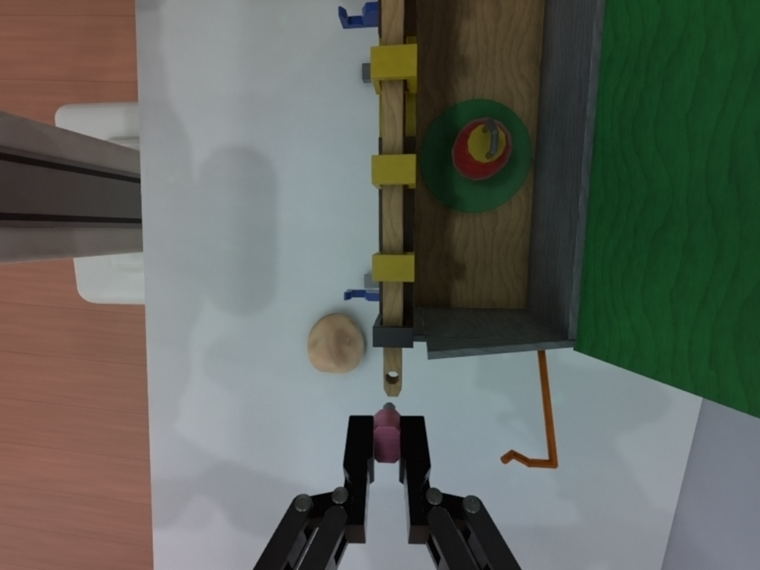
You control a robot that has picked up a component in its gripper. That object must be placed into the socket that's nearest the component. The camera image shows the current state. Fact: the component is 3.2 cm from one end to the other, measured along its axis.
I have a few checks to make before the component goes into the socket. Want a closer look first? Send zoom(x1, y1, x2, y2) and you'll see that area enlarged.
zoom(350, 360, 460, 470)
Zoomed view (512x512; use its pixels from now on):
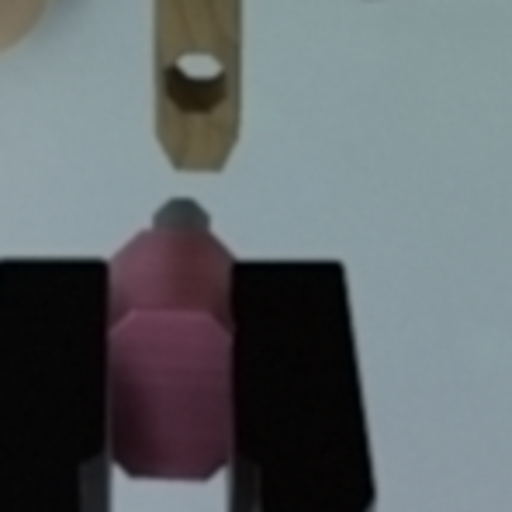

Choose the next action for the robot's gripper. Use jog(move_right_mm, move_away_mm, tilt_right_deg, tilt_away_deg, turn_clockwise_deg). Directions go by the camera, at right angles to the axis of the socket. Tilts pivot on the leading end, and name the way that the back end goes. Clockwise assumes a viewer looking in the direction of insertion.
jog(-0.5, 0.3, -2, 5, 0)

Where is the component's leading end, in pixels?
(183, 208)

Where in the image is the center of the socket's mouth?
(196, 83)

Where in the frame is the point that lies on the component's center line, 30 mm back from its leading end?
(170, 381)

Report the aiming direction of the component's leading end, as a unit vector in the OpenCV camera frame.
[0.06, -0.07, 1.00]

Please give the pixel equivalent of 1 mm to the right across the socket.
9.6

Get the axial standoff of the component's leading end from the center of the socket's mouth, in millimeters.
26.9 mm

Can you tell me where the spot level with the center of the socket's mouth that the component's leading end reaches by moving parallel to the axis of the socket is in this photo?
(202, 81)

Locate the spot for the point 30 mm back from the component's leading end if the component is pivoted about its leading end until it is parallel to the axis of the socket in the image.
(151, 417)
